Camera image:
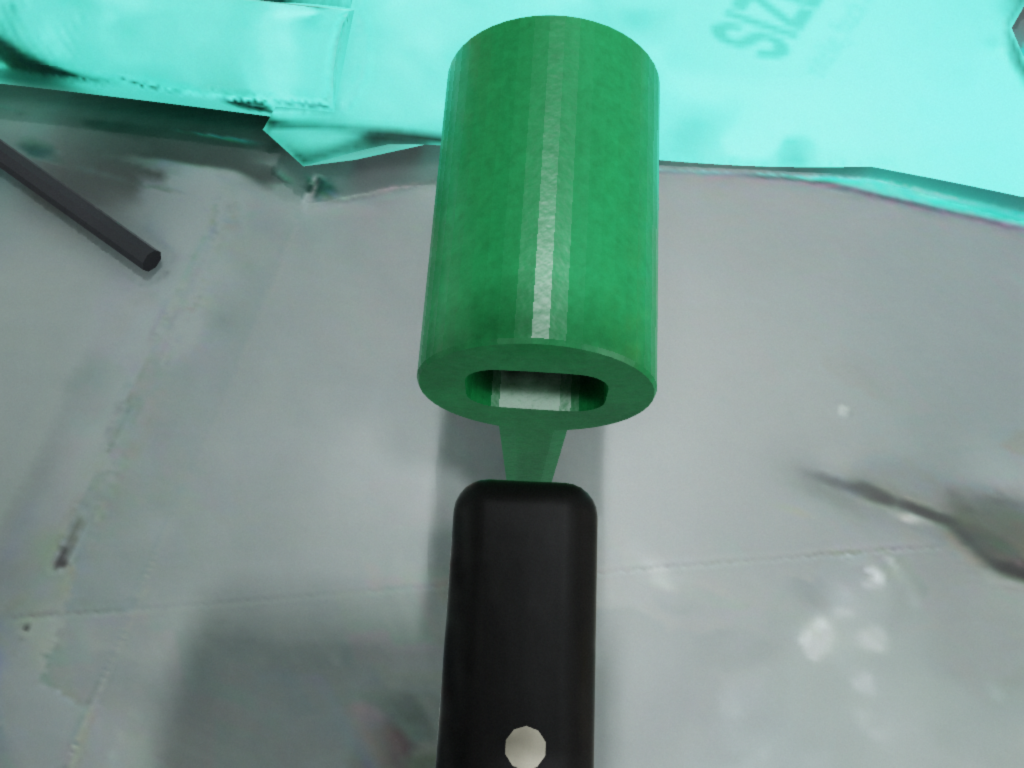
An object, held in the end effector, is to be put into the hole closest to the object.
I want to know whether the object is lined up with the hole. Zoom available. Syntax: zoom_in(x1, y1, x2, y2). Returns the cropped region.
zoom_in(350, 280, 790, 720)
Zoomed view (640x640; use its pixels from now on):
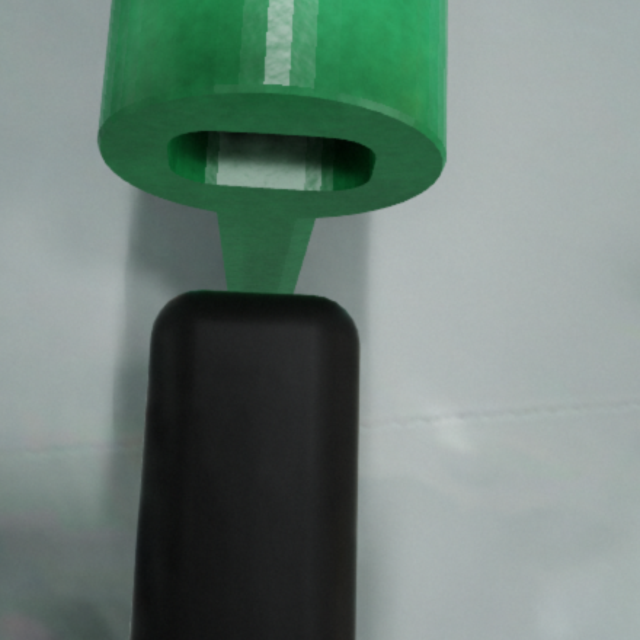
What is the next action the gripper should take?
It's lined up and straight, so guide it straight in.
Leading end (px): [256, 301]
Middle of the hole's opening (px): [270, 162]
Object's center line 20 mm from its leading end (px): [246, 548]
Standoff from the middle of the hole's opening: 12 mm
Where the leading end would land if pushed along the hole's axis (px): [264, 162]
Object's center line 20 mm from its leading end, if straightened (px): [242, 548]
